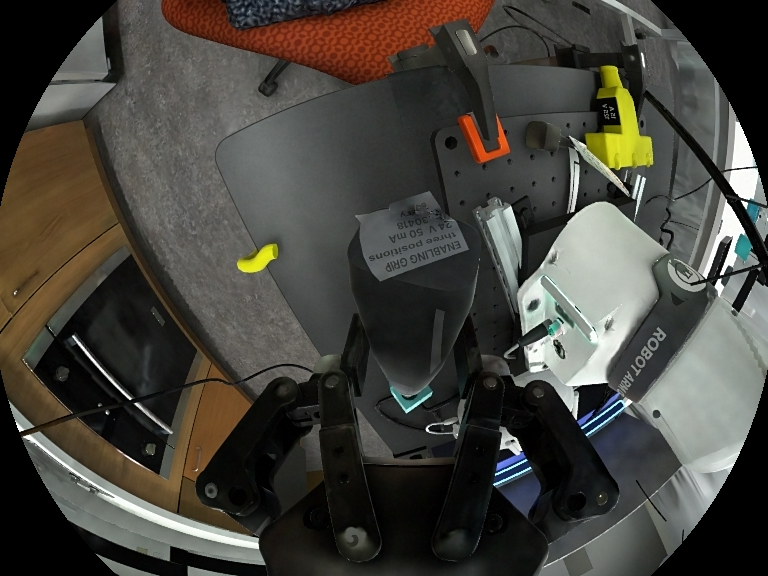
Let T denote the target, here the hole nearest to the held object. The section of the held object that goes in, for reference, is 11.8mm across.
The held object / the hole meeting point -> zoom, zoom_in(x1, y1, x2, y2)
zoom_in(340, 340, 440, 440)
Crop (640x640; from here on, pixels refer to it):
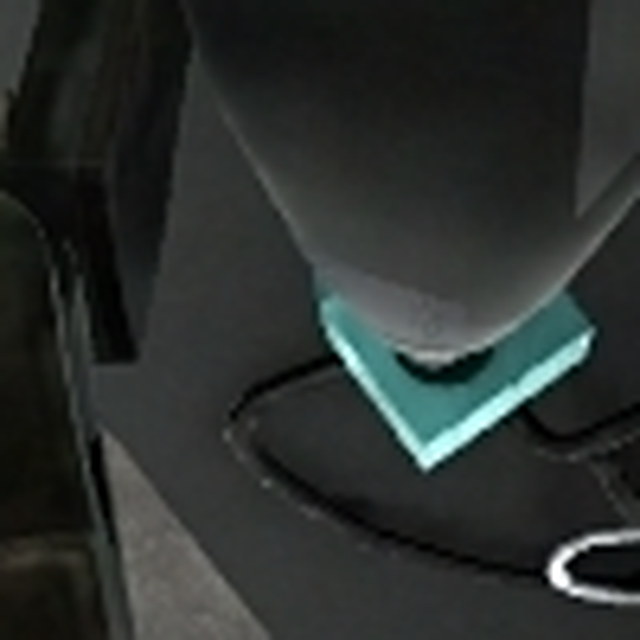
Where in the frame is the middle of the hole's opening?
[443, 334]
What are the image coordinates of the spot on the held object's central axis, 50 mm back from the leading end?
[438, 256]
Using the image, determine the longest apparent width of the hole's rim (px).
108 px
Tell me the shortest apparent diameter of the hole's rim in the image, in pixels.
103 px
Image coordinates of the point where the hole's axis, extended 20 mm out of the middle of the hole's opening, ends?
[444, 309]
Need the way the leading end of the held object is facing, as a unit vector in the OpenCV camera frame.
[0.06, 0.57, 0.82]
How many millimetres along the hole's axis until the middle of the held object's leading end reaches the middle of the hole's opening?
Hard to tell when looking along the axis: roughly 6 to 36 mm. A side view would help.
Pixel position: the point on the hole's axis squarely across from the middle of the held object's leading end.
[444, 323]
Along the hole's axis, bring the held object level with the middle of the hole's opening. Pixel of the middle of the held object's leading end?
[432, 348]
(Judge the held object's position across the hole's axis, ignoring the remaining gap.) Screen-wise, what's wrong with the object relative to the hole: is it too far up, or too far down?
It's too far down on the screen.
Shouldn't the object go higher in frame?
Yes
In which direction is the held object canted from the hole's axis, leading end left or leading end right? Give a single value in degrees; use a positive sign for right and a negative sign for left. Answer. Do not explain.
-1
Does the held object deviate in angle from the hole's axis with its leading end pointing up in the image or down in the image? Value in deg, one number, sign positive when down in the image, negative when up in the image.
1
